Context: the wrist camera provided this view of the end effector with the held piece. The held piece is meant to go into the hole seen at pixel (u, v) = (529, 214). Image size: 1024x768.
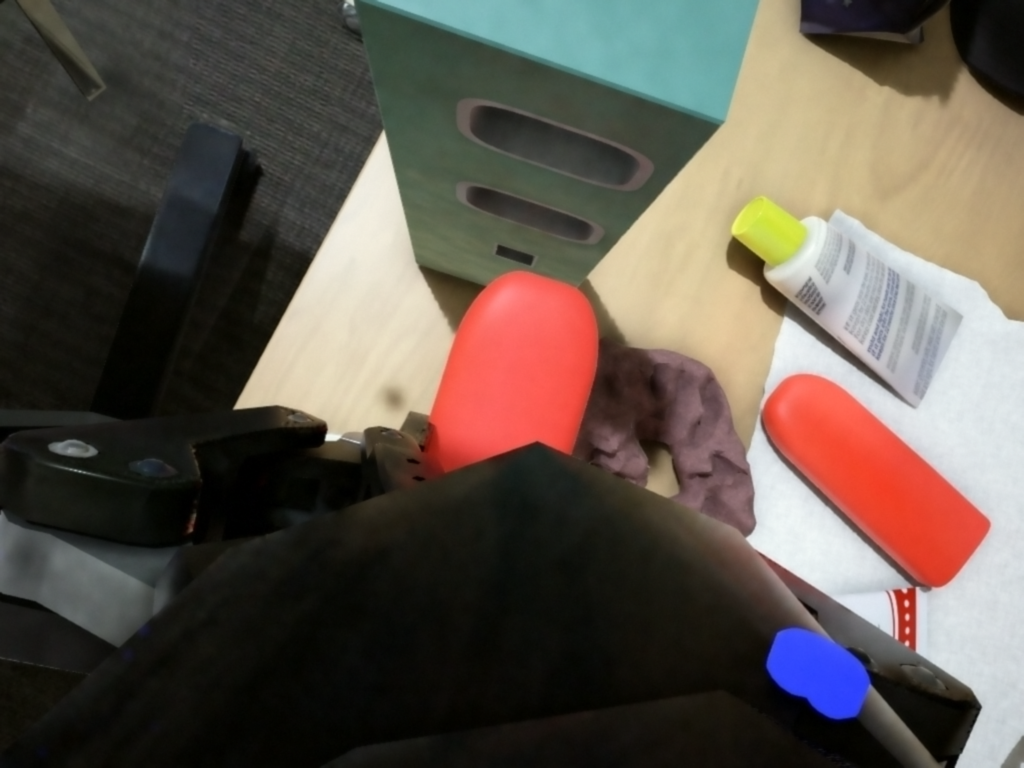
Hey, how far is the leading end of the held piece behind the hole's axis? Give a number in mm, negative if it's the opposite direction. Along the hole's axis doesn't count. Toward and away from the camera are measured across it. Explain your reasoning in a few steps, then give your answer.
Leading end at (548, 278), hole at (529, 214)
Gap along the axis ≈ 20.2 mm
Pushed straight in, it lands at (570, 208)
Its miss has a component of 18.4 px toward the viewer
Scale that way ≈ 1.3 px/mm
Offset = 18.4 / 1.3 = 14.2 mm
Answer: -14.2

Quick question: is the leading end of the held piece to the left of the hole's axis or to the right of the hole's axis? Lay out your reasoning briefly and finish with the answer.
Leading end at (548, 278), hole at (529, 214)
Gap along the axis ≈ 20.2 mm
Pushed straight in, it lands at (570, 208)
Its miss has a component of 37.0 px to the right
Scale that way ≈ 3.59 px/mm
Offset = 37.0 / 3.59 = 10.3 mm
Answer: Right

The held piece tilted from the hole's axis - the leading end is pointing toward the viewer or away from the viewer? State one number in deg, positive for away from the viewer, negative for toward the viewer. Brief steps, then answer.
If it were straight, the held piece would be seen about 75° from end-on
It's seen about 88° from end-on
Its rear end leans 88 - 75 = 13° away from the viewer, so its leading end points toward the viewer
Answer: -13

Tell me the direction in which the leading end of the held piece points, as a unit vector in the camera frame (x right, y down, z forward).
[0.29, -0.95, -0.14]

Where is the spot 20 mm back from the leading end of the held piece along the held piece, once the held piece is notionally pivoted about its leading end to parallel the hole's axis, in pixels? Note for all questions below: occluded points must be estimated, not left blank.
(526, 350)

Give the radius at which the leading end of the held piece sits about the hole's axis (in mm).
17.5
